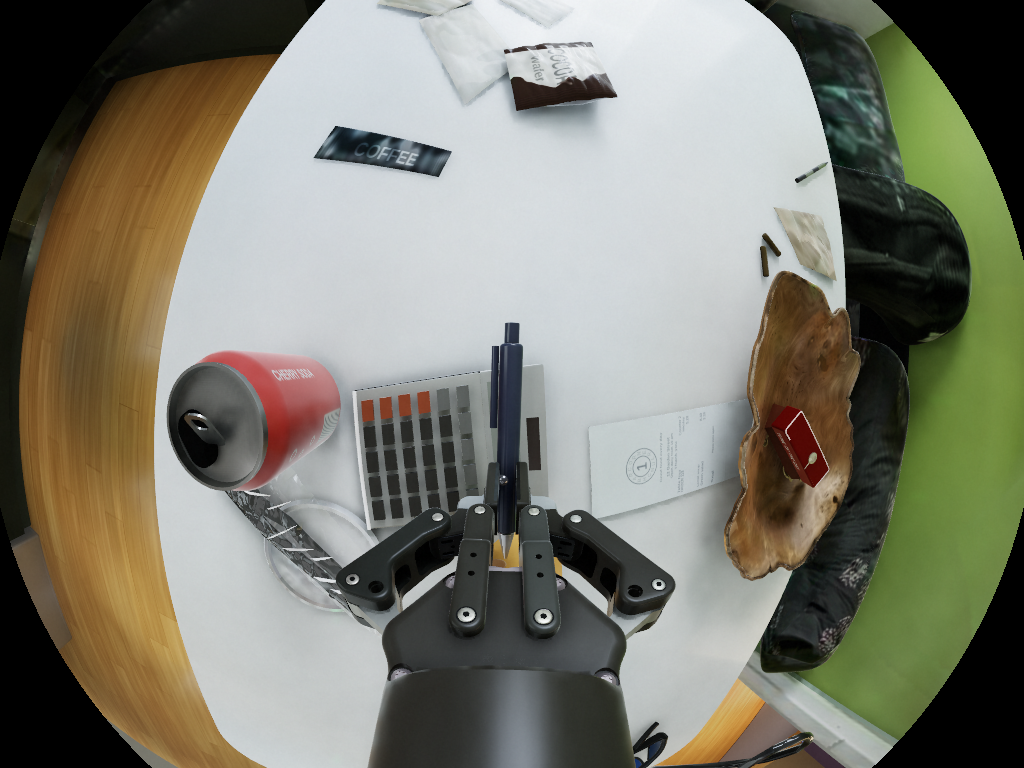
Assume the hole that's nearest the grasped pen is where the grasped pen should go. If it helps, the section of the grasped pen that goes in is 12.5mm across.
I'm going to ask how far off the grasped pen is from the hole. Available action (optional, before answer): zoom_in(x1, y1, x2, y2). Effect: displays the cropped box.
zoom_in(460, 500, 580, 620)
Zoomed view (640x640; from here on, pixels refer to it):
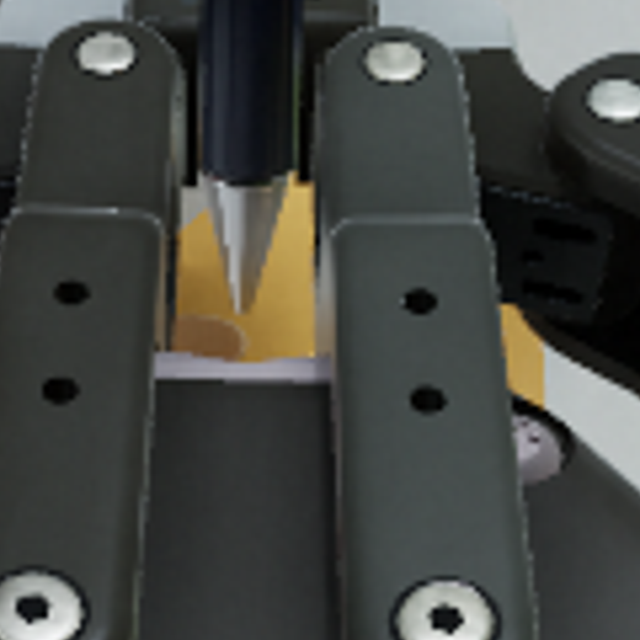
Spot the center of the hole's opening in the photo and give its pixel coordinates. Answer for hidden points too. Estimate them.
(180, 347)
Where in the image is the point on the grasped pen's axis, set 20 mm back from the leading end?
(246, 158)
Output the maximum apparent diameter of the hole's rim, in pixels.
125
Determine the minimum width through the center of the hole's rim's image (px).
63
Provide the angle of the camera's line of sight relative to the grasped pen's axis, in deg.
59
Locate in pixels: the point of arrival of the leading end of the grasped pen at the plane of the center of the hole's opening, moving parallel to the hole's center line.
(246, 354)
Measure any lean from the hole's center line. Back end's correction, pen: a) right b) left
b
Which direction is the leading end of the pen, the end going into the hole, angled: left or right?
left
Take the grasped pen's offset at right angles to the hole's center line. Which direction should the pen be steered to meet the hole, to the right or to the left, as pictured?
It should be steered to the left.
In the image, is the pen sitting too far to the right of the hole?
Yes
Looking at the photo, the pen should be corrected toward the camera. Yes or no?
No
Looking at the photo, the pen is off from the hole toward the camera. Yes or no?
Yes
